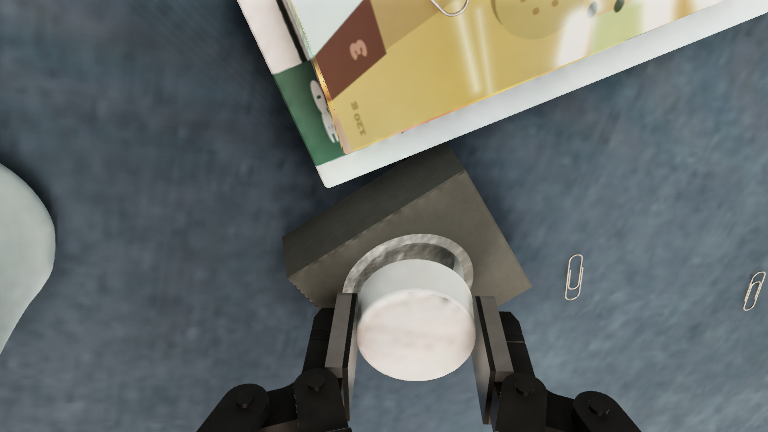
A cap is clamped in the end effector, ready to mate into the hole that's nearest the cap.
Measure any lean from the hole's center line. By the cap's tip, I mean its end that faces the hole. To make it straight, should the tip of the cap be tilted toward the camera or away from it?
The tip should be tilted 9° toward the camera.
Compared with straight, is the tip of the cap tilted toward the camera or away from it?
The tip is tilted 9° away from the camera.
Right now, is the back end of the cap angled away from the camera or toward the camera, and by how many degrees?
Toward the camera, 9 degrees
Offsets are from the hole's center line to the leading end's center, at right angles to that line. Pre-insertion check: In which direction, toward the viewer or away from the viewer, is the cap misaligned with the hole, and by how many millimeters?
Away from the viewer, 1.8 mm
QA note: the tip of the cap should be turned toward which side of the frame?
Left
